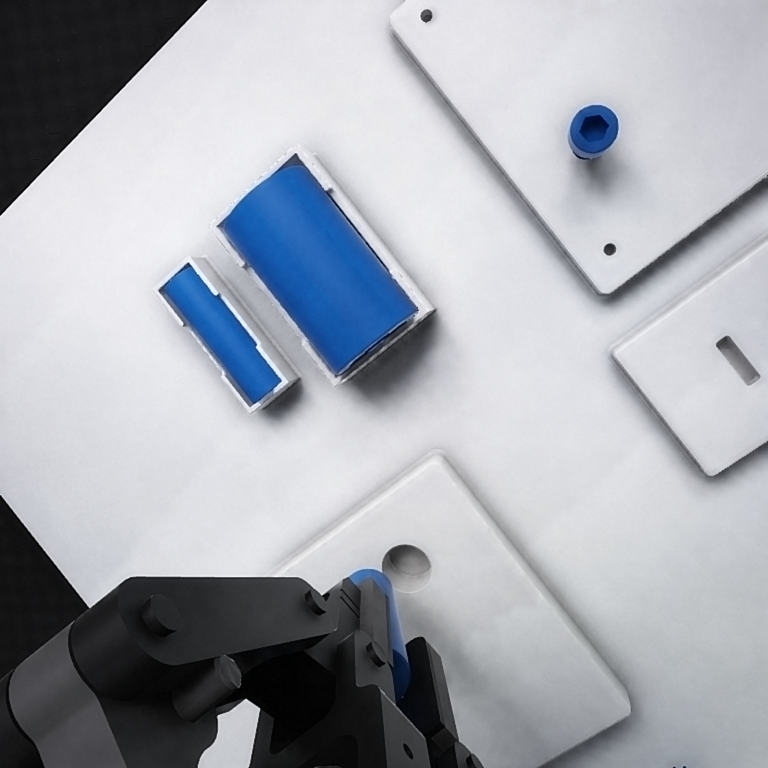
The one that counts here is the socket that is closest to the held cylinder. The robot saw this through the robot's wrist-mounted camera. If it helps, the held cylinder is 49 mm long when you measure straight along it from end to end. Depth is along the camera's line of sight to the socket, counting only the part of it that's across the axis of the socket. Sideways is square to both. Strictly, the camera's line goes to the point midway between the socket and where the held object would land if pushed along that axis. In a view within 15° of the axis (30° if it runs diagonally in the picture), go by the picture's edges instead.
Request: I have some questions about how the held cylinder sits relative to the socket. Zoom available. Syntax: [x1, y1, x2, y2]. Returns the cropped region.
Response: [280, 480, 470, 670]
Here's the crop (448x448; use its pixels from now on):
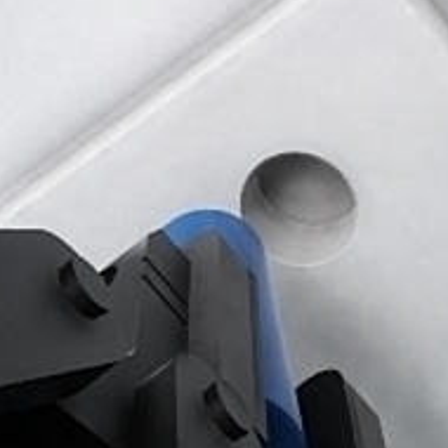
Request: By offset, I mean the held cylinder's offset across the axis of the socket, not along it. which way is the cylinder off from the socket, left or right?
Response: left
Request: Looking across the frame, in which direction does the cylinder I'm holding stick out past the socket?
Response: To the left.
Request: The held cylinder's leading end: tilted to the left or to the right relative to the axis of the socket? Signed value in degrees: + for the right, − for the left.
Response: -13
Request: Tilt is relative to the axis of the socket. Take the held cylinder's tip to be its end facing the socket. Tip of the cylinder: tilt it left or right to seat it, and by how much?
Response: Right by 13°
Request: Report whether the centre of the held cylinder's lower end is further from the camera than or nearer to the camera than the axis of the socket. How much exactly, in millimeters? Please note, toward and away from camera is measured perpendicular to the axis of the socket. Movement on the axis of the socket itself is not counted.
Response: further, 3.4 mm
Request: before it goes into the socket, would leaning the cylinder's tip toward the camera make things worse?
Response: no
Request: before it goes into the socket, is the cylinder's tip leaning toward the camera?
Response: no
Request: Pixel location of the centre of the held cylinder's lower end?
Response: x=205, y=266
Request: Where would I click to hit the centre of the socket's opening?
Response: x=298, y=209
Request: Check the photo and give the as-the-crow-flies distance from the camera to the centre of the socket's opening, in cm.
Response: 23.1 cm
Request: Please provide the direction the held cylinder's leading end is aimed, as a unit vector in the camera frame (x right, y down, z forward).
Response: [-0.07, -0.10, 0.99]
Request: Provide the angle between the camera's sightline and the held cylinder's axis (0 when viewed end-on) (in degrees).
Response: 23 degrees
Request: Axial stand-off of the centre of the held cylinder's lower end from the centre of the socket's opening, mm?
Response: 19.6 mm
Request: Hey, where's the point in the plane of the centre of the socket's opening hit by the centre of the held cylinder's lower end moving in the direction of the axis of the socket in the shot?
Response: x=233, y=205
